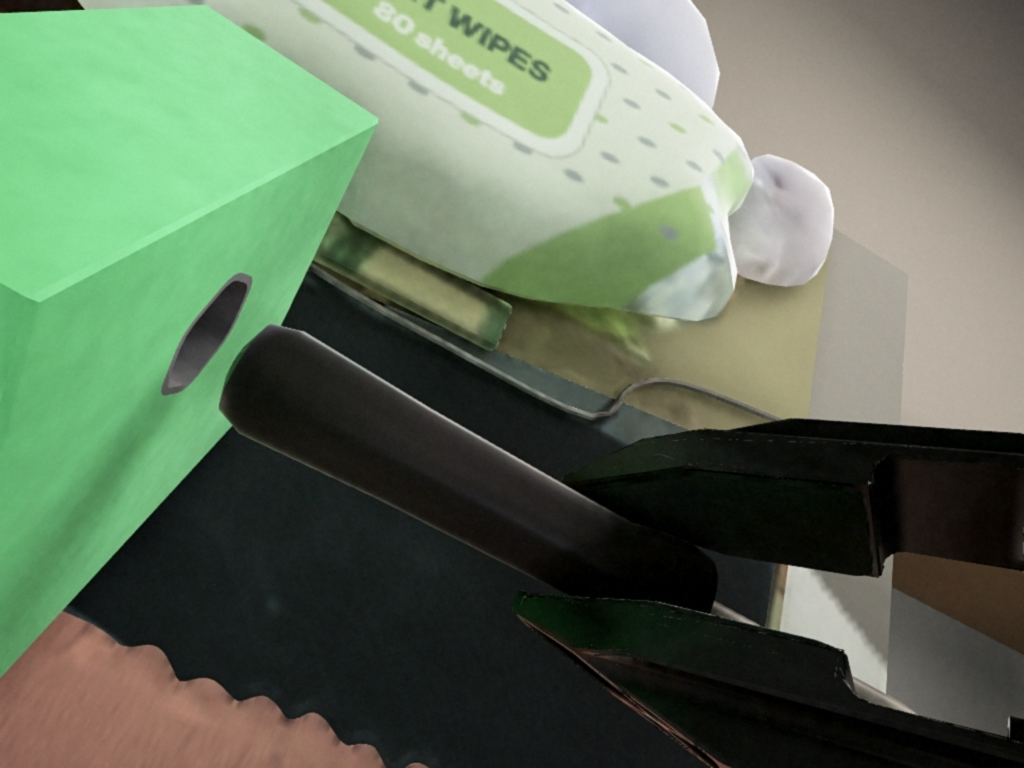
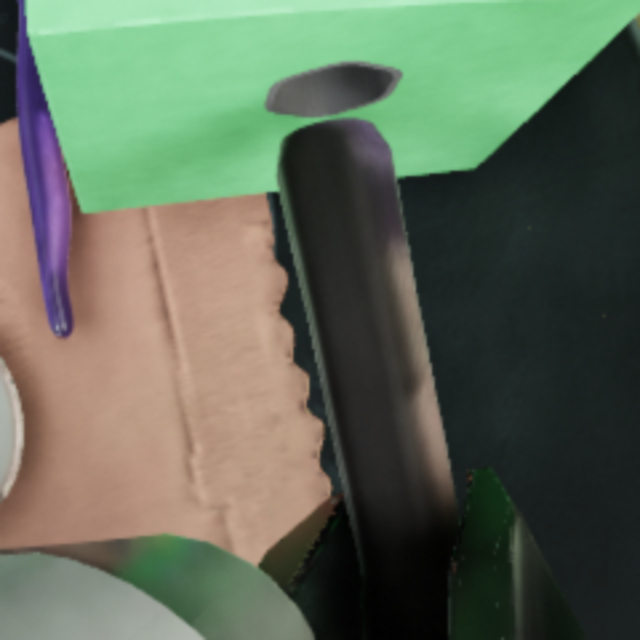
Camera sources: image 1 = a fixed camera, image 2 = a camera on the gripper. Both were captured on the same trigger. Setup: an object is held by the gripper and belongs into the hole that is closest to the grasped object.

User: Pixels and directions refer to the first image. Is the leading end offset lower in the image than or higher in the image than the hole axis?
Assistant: lower
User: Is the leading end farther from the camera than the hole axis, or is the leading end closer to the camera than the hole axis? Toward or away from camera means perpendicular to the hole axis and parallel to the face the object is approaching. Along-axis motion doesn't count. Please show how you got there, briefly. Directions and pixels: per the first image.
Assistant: The first image: leading end at (238, 362), hole at (209, 334)
The second image: leading end at (326, 129), hole at (332, 91)
Let g be the gap along the axis, d the offset away from the first image's camera, and s the offset downward in the first image
s ≈ 1.6 mm
In the first image it looks 6.0 mm out along the axis: 0.97 g + 0.23 d = 6.0
In the second image it looks -2.2 mm across the axis (right is positive): 0.6 d - 0.8 s = -2.2
Solving: g = 6.5 mm, d = -1.5 mm
So: closer
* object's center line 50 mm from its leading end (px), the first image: (510, 509)
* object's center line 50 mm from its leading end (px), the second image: (387, 433)
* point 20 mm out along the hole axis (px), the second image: (354, 205)
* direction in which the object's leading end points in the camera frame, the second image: [-0.19, -0.94, 0.29]
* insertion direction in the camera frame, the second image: [-0.18, -0.95, 0.26]
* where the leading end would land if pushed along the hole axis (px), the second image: (319, 92)
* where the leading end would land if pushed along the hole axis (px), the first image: (201, 341)
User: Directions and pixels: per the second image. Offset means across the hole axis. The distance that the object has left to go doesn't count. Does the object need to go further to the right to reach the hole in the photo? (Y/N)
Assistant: Y
